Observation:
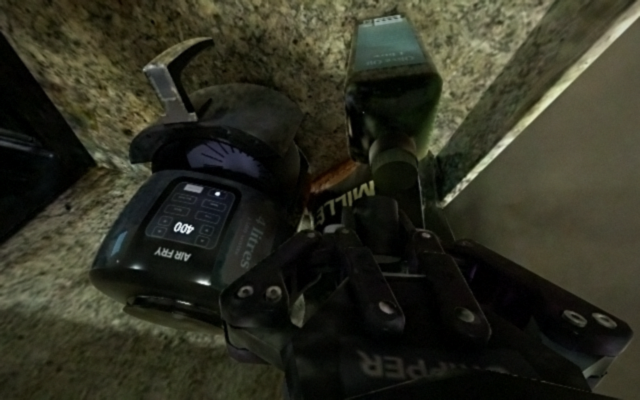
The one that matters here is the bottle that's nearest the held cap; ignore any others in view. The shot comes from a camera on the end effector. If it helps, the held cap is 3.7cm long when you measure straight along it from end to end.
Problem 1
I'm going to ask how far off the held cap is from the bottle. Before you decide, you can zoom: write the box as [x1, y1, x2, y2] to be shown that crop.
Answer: [290, 160, 460, 330]
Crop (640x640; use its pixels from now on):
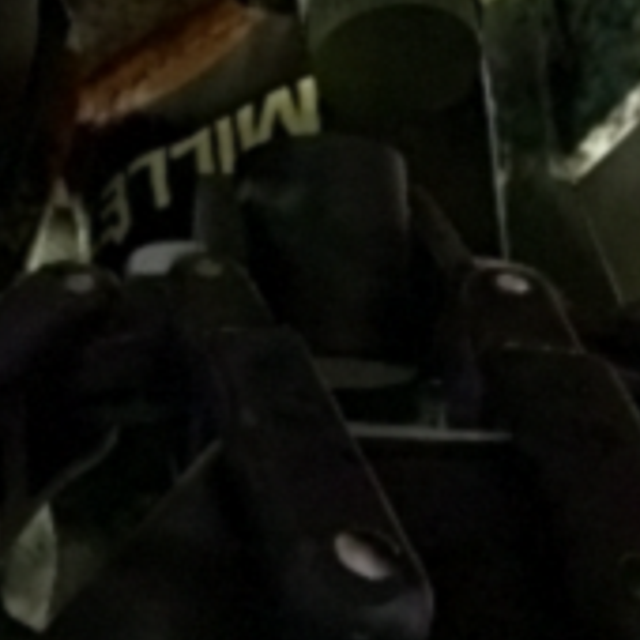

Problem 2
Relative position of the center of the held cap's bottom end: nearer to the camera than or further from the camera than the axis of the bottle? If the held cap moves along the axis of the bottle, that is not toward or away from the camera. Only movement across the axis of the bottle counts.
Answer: further

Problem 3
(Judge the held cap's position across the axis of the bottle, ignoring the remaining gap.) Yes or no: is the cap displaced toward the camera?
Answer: No

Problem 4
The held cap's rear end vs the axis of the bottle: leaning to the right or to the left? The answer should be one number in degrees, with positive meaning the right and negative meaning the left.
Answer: -0.6

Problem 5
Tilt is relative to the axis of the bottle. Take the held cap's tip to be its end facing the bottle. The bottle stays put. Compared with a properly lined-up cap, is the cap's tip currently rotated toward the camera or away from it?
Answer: The tip is rotated 18.0° toward the camera.

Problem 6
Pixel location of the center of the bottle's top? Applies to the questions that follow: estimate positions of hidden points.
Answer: [395, 67]

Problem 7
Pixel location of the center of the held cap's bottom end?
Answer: [315, 168]

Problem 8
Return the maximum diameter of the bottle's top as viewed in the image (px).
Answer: 170

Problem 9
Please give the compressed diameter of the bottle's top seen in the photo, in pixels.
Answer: 118

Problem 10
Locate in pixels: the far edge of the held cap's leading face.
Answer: [321, 197]

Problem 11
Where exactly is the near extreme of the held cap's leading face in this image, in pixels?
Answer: [309, 133]

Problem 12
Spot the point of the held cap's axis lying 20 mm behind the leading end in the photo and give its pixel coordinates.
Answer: [319, 273]

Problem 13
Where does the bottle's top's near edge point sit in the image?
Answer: [394, 3]

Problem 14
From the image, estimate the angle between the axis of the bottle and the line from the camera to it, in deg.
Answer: 43.2

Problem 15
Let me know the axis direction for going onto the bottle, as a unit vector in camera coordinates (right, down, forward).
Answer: [0.14, -0.74, 0.65]

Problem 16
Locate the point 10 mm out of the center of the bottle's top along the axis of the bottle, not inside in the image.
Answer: [400, 109]

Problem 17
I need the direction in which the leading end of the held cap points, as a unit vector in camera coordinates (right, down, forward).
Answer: [0.06, -0.91, 0.40]

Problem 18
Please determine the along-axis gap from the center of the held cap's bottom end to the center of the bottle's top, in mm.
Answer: 6

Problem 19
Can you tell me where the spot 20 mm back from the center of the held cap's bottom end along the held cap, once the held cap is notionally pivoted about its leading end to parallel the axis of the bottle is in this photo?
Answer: [318, 257]

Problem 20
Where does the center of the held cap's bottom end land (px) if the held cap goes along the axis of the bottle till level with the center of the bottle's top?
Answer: [315, 145]
